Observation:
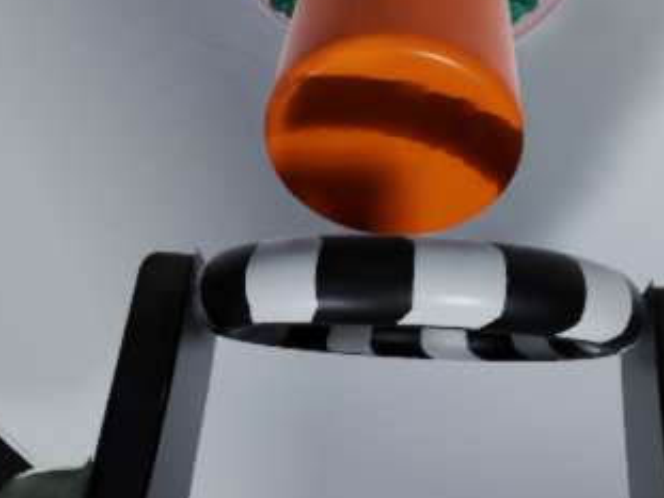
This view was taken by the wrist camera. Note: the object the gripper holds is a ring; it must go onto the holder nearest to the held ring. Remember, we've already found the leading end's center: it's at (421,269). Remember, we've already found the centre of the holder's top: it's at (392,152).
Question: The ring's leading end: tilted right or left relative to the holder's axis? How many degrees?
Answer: right, 0.3°
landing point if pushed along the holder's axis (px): (424,169)
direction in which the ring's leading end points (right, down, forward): [0.06, -0.93, 0.35]
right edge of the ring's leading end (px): (628,281)
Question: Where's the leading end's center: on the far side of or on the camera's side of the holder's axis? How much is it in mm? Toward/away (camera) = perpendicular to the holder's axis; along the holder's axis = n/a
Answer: far side, 3.2 mm
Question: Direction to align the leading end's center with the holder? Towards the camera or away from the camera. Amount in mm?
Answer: towards, 3.2 mm
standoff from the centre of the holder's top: 20.4 mm
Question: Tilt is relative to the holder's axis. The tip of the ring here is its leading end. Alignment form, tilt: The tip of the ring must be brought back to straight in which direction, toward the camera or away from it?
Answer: The tip must be brought back 33.3° away from the camera.
